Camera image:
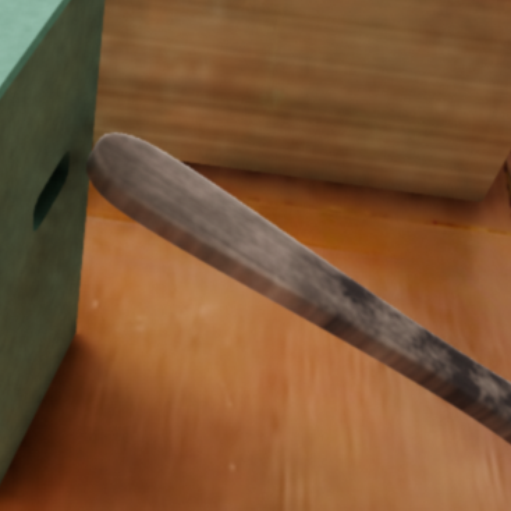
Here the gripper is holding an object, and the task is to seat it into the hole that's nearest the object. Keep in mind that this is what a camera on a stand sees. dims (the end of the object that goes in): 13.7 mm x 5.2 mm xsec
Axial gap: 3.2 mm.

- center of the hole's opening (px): (51, 190)
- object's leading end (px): (92, 149)
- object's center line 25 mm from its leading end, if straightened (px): (246, 197)
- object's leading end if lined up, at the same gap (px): (71, 196)
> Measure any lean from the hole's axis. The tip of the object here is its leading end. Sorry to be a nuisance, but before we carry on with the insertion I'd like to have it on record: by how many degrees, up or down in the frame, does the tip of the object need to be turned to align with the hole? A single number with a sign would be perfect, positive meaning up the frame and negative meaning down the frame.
-14°
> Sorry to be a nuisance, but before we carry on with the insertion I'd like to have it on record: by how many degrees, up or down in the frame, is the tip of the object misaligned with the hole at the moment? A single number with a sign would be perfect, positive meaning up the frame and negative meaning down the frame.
+14°
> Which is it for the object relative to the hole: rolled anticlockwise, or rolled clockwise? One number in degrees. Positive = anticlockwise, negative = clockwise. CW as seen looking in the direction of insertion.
1
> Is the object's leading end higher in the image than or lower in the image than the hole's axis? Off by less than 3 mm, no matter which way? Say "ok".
higher
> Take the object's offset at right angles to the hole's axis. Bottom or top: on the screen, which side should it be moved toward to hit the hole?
bottom
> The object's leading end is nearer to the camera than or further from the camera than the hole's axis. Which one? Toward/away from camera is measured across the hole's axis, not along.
further
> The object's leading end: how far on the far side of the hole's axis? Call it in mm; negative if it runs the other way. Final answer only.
5
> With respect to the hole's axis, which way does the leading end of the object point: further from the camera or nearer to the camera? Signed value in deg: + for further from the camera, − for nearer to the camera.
-14
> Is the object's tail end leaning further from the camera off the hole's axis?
yes
